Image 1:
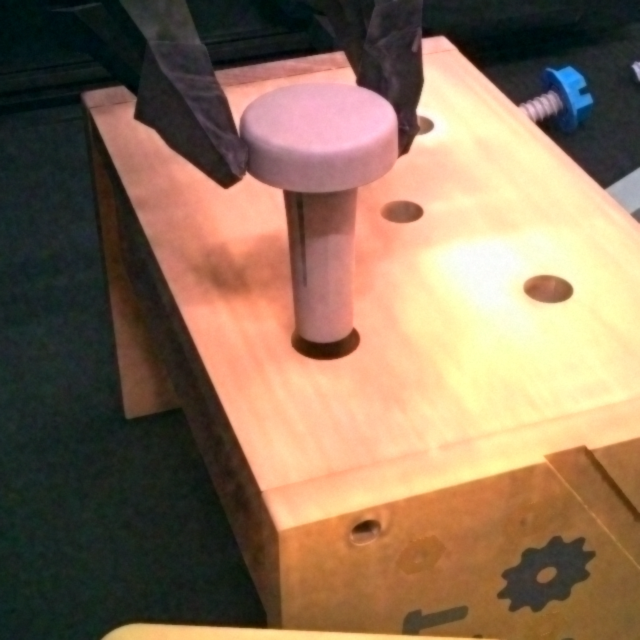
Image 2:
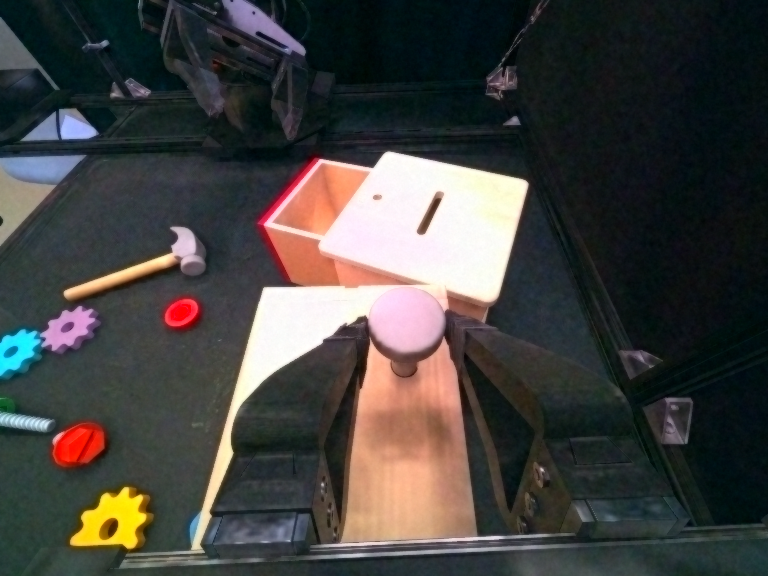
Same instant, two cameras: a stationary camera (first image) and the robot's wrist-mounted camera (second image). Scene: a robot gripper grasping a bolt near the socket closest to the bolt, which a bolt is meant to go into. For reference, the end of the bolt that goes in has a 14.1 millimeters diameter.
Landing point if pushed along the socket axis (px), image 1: (324, 334)
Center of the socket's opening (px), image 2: (404, 363)
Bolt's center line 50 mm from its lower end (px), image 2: (406, 323)
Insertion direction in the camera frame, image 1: [0.01, 0.81, 0.59]
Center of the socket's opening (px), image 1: (325, 338)

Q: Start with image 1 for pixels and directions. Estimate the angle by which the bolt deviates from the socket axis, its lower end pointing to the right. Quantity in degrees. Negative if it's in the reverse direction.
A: 1

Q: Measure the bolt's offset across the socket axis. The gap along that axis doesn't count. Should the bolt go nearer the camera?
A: Yes

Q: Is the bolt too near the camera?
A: No
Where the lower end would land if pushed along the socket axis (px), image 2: (404, 366)
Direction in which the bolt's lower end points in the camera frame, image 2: [0.03, 0.56, 0.82]
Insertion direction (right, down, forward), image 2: [0.04, 0.57, 0.82]
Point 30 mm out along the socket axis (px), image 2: (405, 340)
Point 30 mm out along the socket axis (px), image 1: (324, 231)
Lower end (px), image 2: (404, 364)
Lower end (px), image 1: (324, 326)

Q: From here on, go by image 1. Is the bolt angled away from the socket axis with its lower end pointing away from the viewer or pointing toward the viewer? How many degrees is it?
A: 0°
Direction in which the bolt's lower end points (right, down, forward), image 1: [0.03, 0.81, 0.58]
